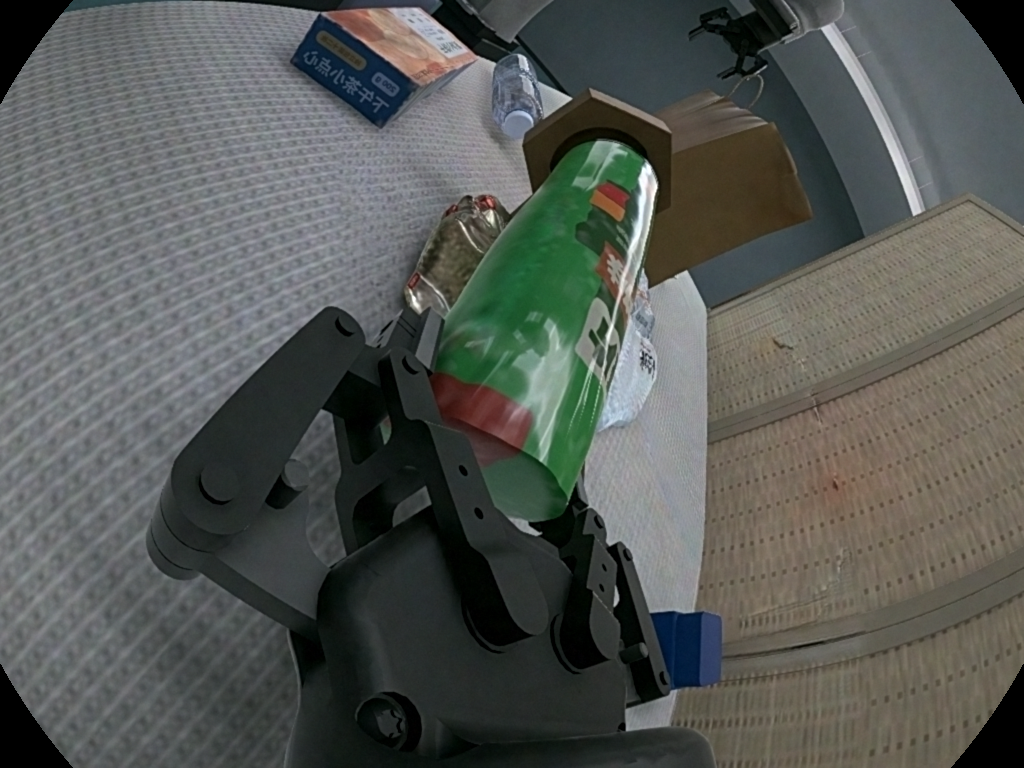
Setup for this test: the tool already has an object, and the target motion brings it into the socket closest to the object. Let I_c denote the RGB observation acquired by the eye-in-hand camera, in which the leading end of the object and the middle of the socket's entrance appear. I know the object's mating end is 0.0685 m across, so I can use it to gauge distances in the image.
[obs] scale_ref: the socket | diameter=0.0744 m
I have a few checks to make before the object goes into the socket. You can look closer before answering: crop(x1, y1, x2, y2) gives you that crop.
crop(430, 40, 940, 550)
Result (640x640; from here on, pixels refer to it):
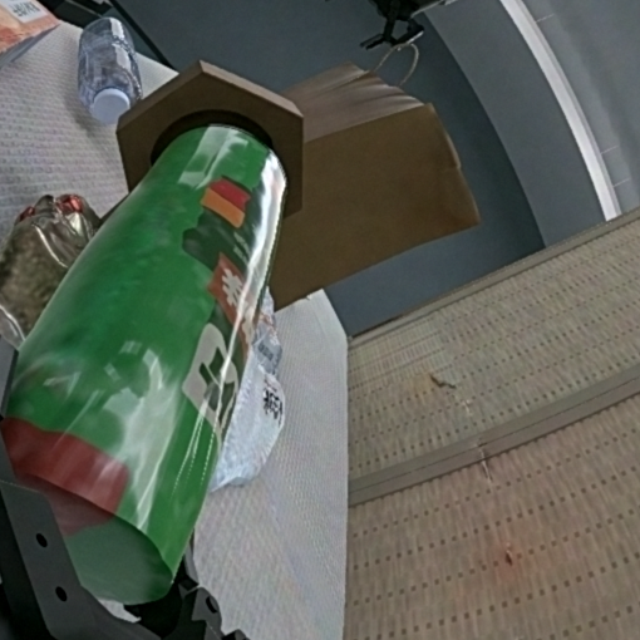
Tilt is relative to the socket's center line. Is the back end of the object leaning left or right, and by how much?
Left, 16°
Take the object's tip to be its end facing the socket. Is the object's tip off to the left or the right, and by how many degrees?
The right, 16°
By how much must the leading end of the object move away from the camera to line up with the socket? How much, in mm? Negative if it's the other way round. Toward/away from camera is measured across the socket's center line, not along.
3.2
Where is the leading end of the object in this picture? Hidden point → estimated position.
(220, 185)
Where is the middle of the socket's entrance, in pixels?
(215, 169)
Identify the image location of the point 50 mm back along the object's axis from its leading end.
(198, 230)
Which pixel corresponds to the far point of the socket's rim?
(226, 223)
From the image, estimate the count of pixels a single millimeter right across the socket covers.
1.8
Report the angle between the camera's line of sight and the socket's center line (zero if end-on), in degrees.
25°
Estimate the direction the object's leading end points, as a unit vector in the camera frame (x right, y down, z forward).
[0.37, -0.76, 0.53]
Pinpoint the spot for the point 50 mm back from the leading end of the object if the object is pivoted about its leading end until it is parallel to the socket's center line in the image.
(231, 235)
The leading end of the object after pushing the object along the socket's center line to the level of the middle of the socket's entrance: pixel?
(216, 164)
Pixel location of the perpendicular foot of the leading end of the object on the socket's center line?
(219, 191)
